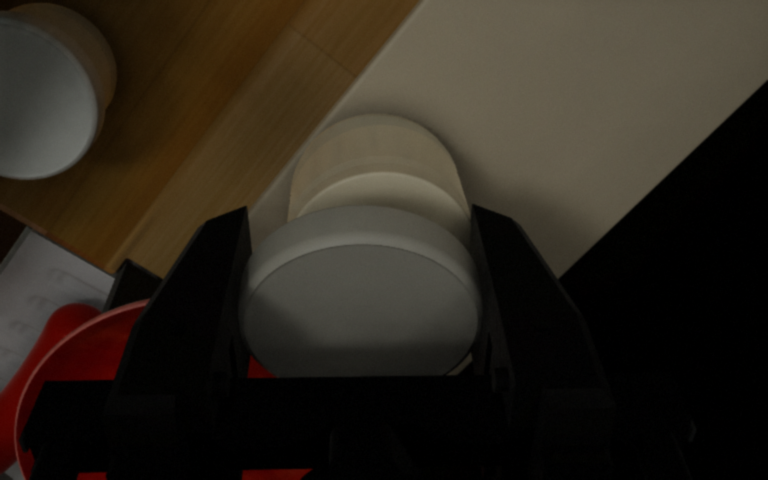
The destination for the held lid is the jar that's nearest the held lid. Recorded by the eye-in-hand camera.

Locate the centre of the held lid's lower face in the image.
(360, 293)
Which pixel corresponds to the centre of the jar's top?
(381, 261)
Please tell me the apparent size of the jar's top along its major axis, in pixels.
195
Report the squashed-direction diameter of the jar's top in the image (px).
166
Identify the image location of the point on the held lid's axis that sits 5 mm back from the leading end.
(361, 313)
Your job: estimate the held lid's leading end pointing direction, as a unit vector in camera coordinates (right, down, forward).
[-0.03, -0.68, 0.73]
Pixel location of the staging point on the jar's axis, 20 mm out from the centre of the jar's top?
(386, 317)
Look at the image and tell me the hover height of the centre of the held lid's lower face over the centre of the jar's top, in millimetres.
10.9
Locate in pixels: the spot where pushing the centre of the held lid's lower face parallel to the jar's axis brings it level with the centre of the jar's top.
(359, 264)
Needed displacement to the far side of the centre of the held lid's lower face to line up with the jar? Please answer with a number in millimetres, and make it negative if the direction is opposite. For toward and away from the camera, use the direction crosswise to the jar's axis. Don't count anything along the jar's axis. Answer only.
-0.3
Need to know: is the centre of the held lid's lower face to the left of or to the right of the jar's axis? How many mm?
4.5 mm left
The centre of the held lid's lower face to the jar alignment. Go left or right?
right
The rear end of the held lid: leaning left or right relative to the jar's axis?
left
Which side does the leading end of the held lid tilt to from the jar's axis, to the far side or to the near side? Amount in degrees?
15 degrees to the near side
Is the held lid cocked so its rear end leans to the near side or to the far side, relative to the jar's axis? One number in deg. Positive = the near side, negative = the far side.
-15
